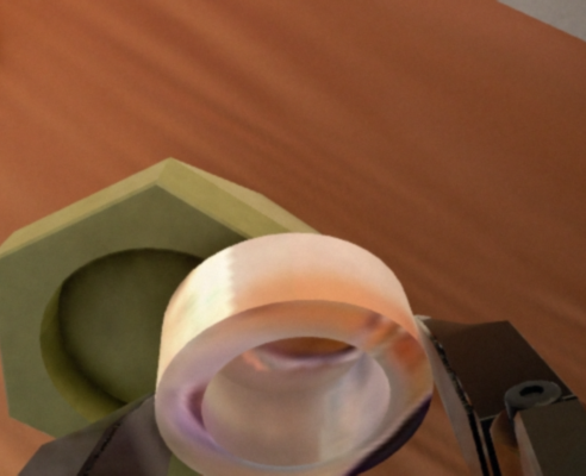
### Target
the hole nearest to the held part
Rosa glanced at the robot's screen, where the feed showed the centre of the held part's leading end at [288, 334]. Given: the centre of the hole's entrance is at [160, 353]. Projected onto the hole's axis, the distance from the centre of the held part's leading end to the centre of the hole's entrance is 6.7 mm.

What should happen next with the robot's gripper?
Swing the held part's rear end 8° to the left and 8° toward the viewer, pivoting on its leading end. Move the held part 25.1 mm to the left and 14.9 mm away from the viewer. Then push it straight in.

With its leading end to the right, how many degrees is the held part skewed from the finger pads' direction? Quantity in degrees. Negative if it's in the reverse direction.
0

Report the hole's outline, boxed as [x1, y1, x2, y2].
[40, 247, 278, 445]

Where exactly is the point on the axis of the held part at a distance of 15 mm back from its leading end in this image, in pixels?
[295, 390]

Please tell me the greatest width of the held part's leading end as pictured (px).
247 px

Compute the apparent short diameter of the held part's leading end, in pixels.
182 px

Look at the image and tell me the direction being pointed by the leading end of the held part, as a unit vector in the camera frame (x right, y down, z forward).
[-0.13, -0.57, 0.81]

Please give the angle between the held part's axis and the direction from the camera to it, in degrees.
43°

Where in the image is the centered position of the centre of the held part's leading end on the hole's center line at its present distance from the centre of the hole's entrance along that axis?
[154, 372]

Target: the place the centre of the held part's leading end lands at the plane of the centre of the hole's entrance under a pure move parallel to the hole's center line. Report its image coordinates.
[289, 317]

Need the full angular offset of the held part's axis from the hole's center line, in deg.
12°
